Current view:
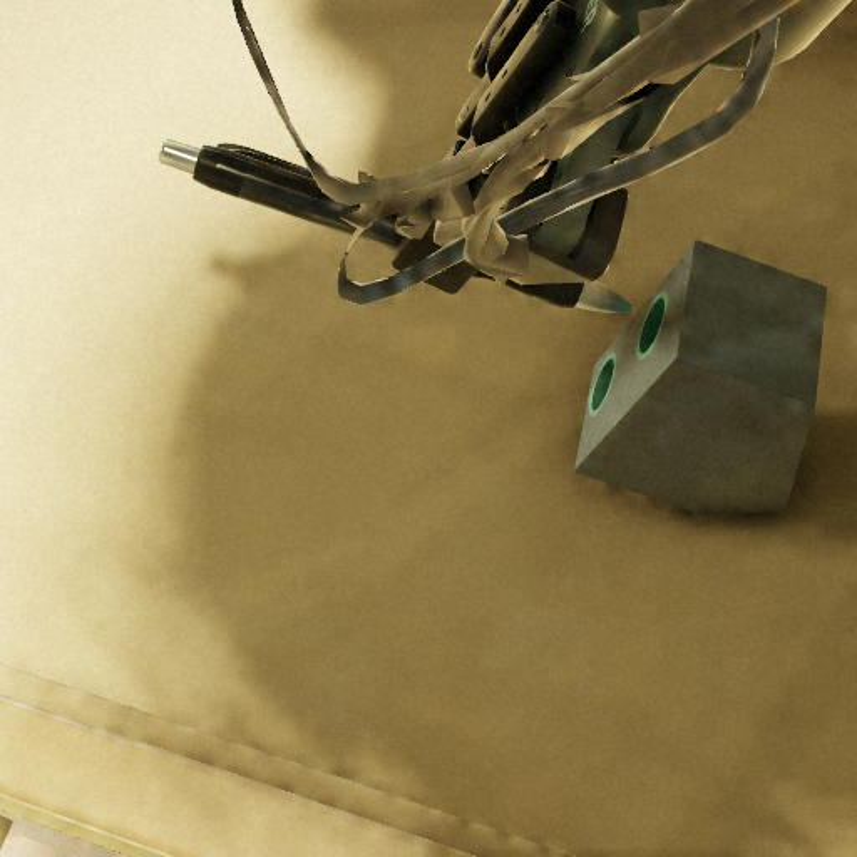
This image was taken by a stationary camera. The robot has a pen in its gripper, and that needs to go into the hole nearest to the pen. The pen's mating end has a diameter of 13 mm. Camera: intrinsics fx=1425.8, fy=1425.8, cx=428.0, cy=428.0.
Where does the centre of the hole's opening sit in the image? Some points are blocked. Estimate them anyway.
(651, 325)
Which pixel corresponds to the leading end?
(631, 308)
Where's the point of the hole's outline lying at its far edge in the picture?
(644, 323)
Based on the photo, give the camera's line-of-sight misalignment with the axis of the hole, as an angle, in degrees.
75°
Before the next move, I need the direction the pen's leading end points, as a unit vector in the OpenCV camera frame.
[0.94, 0.30, 0.14]
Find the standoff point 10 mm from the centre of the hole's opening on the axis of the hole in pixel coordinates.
(620, 314)
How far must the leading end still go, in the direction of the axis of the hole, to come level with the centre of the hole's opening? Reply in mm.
6 mm
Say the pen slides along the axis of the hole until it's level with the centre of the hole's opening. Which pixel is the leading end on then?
(649, 314)
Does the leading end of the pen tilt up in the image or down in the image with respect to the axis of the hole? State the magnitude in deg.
up, 1°
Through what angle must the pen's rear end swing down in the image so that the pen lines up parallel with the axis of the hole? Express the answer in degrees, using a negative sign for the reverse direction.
-1
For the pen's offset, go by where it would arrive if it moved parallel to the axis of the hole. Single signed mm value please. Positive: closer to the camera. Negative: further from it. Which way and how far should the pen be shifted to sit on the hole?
7
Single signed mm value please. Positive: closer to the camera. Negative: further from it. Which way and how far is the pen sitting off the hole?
-7
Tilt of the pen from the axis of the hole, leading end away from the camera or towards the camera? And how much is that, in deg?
0°
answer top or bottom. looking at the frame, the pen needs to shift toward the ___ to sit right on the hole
bottom
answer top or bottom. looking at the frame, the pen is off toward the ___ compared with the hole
top
